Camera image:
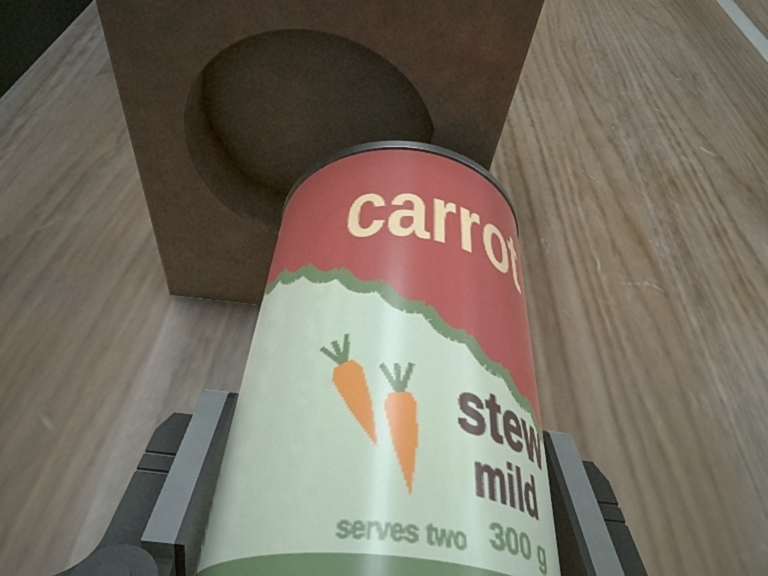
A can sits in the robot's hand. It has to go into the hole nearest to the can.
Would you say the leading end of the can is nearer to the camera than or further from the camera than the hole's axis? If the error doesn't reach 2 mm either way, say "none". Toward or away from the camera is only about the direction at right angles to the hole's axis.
Further
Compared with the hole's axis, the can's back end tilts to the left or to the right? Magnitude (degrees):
1° left
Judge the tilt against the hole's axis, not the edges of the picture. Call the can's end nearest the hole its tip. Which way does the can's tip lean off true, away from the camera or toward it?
Toward
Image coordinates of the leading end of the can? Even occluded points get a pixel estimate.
[398, 237]
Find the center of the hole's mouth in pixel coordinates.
[311, 153]
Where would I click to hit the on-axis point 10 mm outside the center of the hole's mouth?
[306, 176]
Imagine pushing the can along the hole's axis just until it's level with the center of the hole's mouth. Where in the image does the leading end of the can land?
[399, 212]
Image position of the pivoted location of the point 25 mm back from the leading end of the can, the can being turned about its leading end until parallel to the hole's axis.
[395, 305]
